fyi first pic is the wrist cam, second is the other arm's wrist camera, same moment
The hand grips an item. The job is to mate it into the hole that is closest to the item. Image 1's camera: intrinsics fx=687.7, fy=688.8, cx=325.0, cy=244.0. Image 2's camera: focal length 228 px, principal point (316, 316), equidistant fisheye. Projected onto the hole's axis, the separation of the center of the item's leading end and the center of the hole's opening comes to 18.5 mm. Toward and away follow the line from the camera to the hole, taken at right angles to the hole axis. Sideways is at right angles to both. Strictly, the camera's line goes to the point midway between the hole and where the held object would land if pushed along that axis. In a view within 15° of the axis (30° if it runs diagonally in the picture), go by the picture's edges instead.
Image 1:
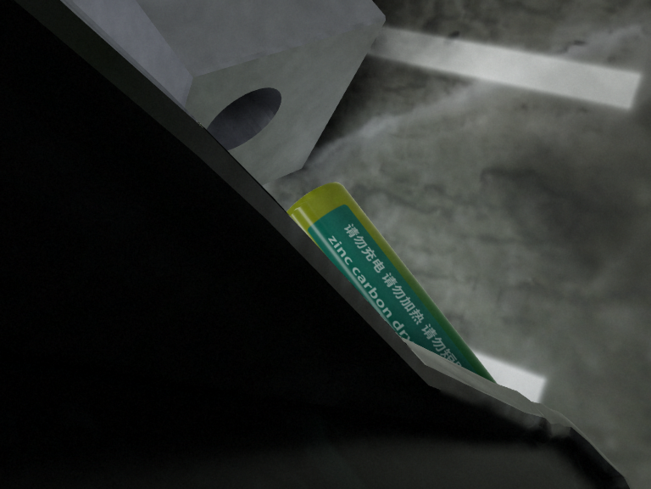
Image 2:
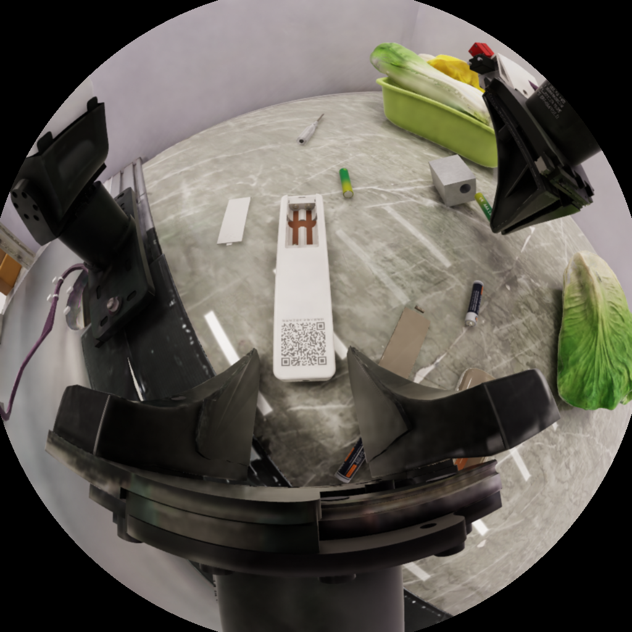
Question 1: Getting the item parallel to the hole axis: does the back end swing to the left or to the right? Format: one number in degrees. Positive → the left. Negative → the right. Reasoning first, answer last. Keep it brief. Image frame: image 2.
Leading end at (478, 195)
20 mm back along its center line: (487, 209)
If it were straight, that would be at (486, 209)
The difference has a component of 0.5 px to the right
At about 0.93 px/mm, that's 0.5 / 0.93 = 0.5 mm
Its back end leans asin(0.5 / 20) = 1° that way, so its leading end points to the left
Answer: 1
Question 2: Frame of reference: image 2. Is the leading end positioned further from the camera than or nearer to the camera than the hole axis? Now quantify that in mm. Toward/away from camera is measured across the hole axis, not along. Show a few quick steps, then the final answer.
Image 2: leading end at (478, 195), hole at (465, 188)
Image 1: leading end at (308, 205), hole at (242, 121)
Let g be the gap along the axis, d the offset away from image 2's camera, and s the offset to the right in image 2
s ≈ 7.9 mm
In image 2 it looks 12.7 mm out along the axis: 0.74 g + 0.67 d - 0.01 s = 12.7
In image 1 it looks 0.2 mm across the axis (right is positive): 0.98 d + 0.2 s = 0.2
Solving: g = 18.5 mm, d = -1.4 mm
Answer: nearer, 1.4 mm
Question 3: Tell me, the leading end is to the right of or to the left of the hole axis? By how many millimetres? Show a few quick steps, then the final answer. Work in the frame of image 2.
Leading end at (478, 195), hole at (465, 188)
Gap along the axis ≈ 18.5 mm
Pushed straight in, it lands at (470, 184)
Its miss has a component of 6.7 px to the right
Scale that way ≈ 0.85 px/mm
Offset = 6.7 / 0.85 = 7.9 mm
Answer: right, 7.9 mm
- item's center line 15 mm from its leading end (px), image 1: (378, 298)
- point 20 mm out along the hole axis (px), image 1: (322, 228)
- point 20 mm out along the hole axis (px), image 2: (473, 201)
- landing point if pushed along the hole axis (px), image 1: (228, 99)
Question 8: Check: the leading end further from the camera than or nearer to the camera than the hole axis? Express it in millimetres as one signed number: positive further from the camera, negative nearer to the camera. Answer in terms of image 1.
-8.0
